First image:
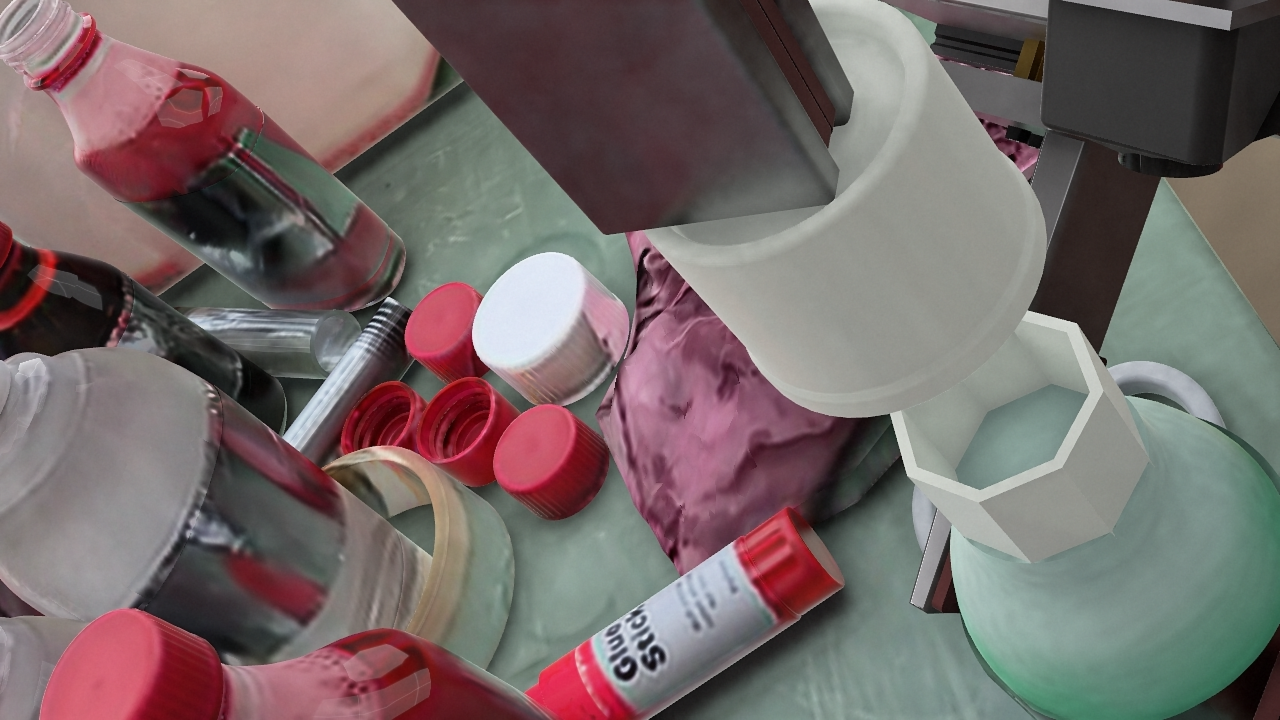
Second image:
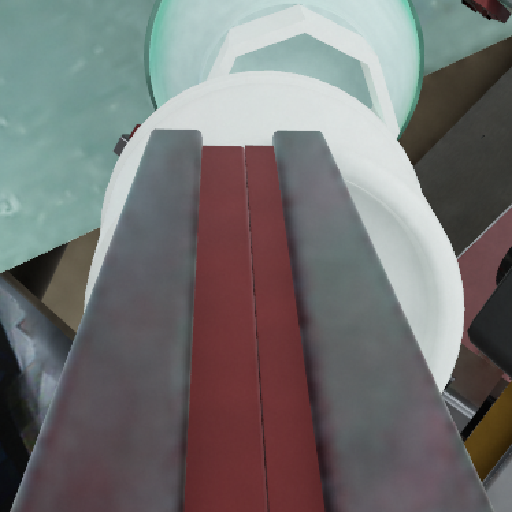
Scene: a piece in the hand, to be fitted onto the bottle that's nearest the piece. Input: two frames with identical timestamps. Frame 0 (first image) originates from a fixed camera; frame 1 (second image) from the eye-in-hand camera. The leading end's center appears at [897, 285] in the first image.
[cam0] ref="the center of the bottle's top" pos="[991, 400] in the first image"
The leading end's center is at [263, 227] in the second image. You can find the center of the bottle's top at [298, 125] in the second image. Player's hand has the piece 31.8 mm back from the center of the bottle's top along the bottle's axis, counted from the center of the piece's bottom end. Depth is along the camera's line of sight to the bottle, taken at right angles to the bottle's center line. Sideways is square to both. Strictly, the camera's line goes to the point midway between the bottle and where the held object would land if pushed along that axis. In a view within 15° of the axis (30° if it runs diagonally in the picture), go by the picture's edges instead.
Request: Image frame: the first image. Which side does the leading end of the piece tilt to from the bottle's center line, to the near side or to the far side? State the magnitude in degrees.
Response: Near side, 1.5°
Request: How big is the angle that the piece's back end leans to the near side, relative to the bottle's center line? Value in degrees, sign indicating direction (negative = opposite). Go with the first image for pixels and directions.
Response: -1.5
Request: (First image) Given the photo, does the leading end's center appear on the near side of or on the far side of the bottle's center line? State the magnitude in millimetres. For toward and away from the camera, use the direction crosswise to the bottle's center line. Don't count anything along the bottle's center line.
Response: Near side, 5.9 mm
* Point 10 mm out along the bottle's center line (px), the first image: [957, 356]
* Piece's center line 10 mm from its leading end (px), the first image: [852, 227]
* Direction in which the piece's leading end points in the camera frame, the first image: [0.54, 0.51, 0.67]
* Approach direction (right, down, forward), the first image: [0.53, 0.49, 0.69]
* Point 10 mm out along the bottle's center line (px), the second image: [302, 144]
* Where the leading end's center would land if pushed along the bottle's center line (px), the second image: [258, 150]
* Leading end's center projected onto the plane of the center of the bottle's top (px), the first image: [1015, 434]
